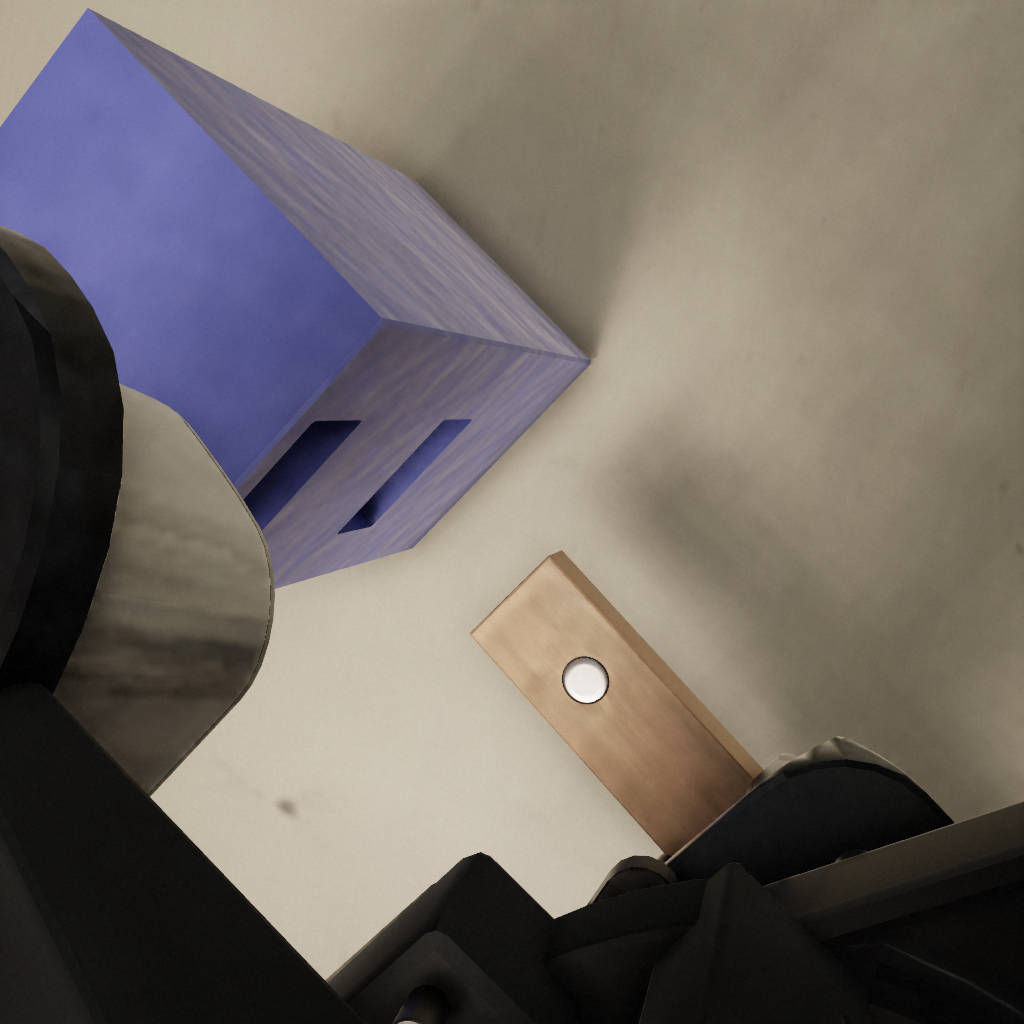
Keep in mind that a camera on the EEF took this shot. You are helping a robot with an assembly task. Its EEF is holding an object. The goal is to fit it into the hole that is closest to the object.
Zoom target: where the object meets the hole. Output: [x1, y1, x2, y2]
[270, 390, 800, 920]
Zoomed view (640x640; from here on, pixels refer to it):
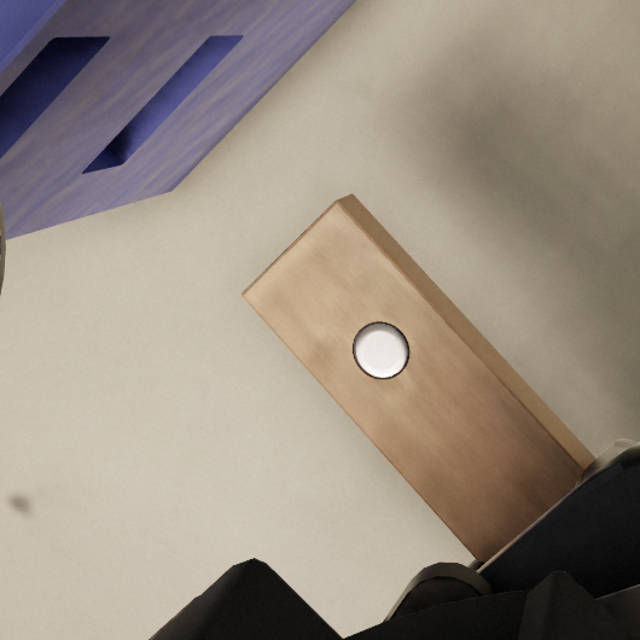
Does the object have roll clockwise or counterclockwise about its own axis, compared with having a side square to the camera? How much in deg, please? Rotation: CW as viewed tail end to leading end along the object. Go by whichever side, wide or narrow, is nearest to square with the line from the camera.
19 deg counterclockwise
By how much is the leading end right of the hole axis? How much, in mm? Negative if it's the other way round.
0.2
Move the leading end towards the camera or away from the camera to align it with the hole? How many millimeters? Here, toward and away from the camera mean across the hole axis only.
8.5 mm towards
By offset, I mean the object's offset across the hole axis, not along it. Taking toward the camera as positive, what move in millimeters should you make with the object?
8.5 mm
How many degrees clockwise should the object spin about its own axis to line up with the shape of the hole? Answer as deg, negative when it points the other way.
1
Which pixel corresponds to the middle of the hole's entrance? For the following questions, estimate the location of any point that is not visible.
(164, 103)
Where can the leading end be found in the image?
(296, 243)
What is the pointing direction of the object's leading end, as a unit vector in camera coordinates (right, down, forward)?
[-0.67, -0.73, 0.15]
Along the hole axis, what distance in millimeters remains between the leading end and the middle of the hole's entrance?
22.7 mm
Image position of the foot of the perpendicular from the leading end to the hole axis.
(290, 239)
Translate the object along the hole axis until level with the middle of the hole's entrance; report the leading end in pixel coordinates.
(175, 113)
